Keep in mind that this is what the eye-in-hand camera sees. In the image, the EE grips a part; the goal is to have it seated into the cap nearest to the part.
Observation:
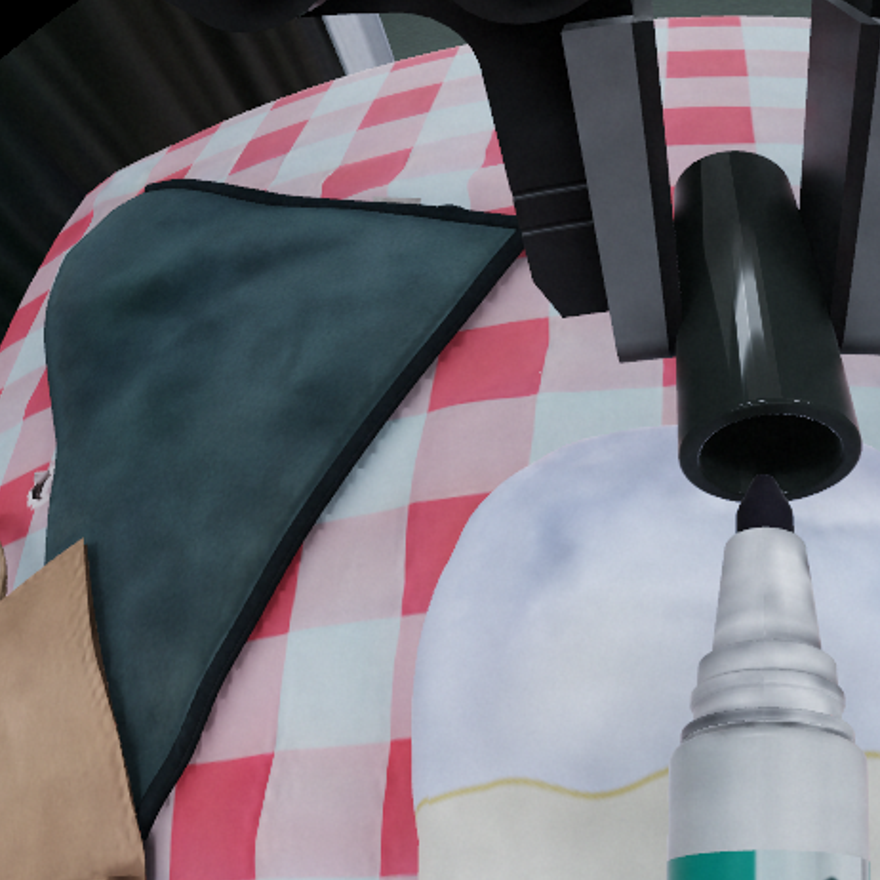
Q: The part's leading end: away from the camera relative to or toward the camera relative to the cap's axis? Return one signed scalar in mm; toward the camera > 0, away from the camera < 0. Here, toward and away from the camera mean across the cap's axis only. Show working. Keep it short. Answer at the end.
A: Leading end at x=763, y=478, cap at x=771, y=458
Gap along the axis ≈ 1.0 mm
Pushed straight in, it lands at x=762, y=470
Its miss has a component of 11.0 px away from the camera
Scale that way ≈ 6.08 px/mm
Offset = 11.0 / 6.08 = 1.8 mm
So: -1.8
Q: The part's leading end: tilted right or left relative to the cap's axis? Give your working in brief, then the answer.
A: Leading end at x=763, y=478
30 mm back along its center line: x=768, y=795
If it were straight, that would be at x=796, y=796
The difference has a component of 27.6 px left
At about 12.61 px/mm, that's 27.6 / 12.61 = 2.2 mm
Its rear end leans asin(2.2 / 30) = 4° that way, so its leading end points right
So: right
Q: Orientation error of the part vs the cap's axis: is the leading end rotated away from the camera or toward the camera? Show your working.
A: If it were straight, the part would be seen about 56° from end-on
It's seen about 54° from end-on
Its rear end leans 56 - 54 = 2° toward the camera, so its leading end points away from the camera
So: away
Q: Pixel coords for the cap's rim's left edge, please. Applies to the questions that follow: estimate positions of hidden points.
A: x=699, y=466
